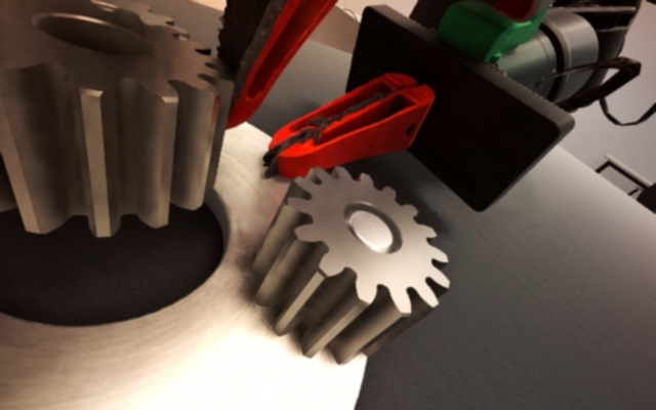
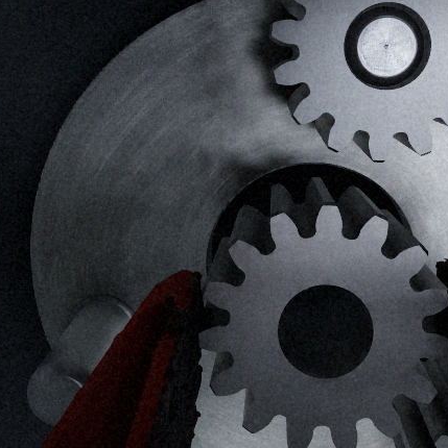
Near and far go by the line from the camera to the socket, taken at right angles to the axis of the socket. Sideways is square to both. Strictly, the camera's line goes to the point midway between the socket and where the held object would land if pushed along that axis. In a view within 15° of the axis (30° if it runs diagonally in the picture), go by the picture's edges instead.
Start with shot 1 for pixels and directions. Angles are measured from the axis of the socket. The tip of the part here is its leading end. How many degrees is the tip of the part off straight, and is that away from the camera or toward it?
5°, toward the camera
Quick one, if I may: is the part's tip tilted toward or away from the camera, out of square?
Toward
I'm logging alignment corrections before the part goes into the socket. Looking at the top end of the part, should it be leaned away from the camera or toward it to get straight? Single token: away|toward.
toward
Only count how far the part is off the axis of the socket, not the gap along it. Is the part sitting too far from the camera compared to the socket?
Yes
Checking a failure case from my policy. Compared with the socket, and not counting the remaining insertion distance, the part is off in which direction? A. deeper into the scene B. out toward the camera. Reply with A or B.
A
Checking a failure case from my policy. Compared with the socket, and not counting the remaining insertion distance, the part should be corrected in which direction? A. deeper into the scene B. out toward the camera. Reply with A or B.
B
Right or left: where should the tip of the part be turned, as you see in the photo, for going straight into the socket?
left
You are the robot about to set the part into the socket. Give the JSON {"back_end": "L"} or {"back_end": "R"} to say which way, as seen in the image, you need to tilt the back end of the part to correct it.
{"back_end": "R"}
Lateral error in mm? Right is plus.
-1.6 mm
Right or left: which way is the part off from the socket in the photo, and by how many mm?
Left, 1.6 mm
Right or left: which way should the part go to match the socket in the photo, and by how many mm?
Right, 1.6 mm
